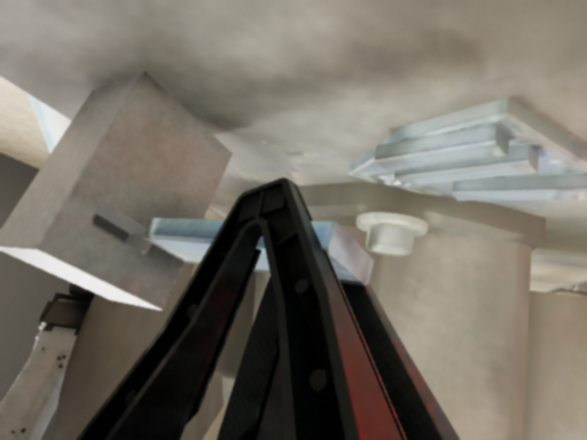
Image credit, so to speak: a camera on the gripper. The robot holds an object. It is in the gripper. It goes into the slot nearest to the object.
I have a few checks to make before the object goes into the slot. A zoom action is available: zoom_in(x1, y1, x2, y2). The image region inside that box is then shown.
zoom_in(30, 120, 220, 310)
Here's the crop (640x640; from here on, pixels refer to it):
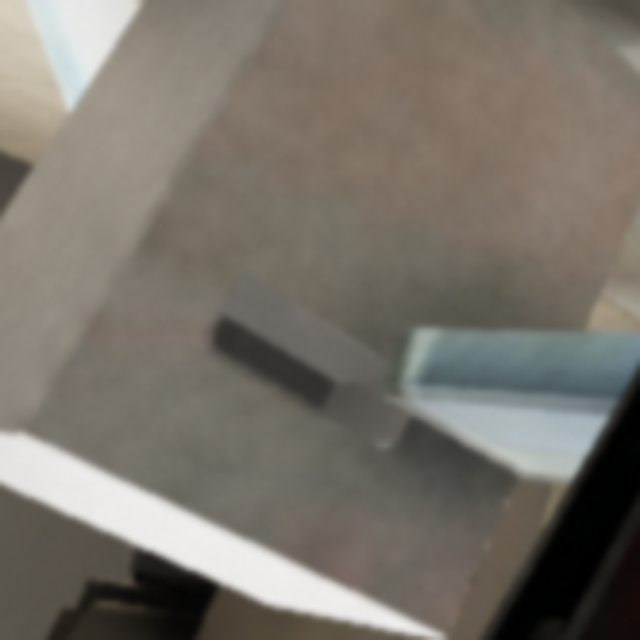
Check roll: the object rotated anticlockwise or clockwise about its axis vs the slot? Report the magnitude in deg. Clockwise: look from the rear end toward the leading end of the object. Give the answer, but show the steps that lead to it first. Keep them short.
Across its leading end, its midline runs from (457, 439) to (485, 377)
Matched to the slot, that would run from (456, 438) to (485, 378)
So it's rolled about 2° anticlockwise
So: anticlockwise, 2°
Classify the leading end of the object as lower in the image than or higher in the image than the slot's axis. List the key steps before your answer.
Leading end at (471, 408), slot at (319, 365)
Gap along the axis ≈ 3.8 mm
Pushed straight in, it lands at (445, 407)
Its miss has a component of 39.3 px toward the bottom of the picture
Scale that way ≈ 11.47 px/mm
Offset = 39.3 / 11.47 = 3.4 mm
So: lower
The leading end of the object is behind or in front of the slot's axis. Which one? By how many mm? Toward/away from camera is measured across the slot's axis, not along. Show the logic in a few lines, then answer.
Leading end at (471, 408), slot at (319, 365)
Gap along the axis ≈ 3.8 mm
Pushed straight in, it lands at (445, 407)
Its miss has a component of 127.3 px away from the viewer
Scale that way ≈ 10.24 px/mm
Offset = 127.3 / 10.24 = 12.4 mm
So: behind, 12.4 mm
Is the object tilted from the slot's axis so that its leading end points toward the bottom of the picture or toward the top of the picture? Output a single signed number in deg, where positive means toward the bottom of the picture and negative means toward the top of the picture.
-2
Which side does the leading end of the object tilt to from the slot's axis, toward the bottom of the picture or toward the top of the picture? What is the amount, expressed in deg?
up, 2°
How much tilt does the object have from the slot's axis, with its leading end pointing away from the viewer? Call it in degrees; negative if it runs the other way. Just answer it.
-1
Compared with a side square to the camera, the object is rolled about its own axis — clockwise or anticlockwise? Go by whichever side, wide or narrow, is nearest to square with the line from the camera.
clockwise
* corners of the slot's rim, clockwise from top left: (242, 268), (425, 383), (391, 454), (199, 343)
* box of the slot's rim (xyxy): [199, 268, 425, 454]
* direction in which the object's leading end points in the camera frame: [-0.79, -0.02, 0.62]
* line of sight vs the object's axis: 36°
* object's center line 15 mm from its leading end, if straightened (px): (580, 412)
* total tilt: 2°
